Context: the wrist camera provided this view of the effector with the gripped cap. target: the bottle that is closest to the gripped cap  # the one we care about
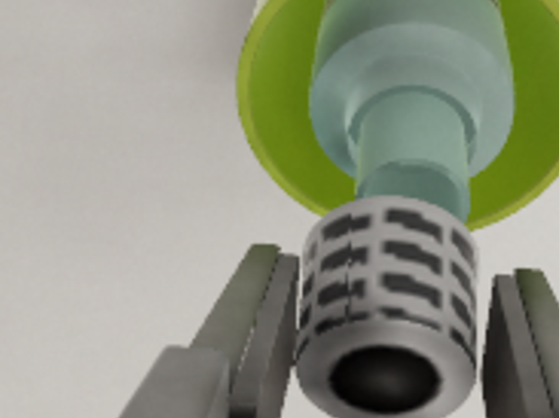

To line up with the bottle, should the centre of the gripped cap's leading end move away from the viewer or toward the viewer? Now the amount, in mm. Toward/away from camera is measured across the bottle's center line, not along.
Away, 4.9 mm

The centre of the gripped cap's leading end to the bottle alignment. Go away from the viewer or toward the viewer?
Away

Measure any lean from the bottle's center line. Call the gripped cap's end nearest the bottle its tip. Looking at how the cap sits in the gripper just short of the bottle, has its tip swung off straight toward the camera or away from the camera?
Its tip has swung 5° toward the camera.

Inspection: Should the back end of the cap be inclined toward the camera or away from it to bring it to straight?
The back end should be inclined 5° toward the camera.

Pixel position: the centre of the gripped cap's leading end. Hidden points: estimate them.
x=390, y=262

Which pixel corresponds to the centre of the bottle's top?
x=412, y=205

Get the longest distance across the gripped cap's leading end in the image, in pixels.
178 px

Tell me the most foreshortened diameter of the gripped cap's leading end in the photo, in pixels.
125 px

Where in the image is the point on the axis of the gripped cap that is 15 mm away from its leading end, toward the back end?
x=387, y=336

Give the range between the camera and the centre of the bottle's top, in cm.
17.5 cm

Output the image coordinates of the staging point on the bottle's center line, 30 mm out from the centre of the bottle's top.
x=411, y=327

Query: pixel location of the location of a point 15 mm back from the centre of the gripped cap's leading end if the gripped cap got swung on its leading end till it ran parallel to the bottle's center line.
x=388, y=331

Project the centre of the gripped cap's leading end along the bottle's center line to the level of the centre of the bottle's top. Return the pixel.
x=393, y=182
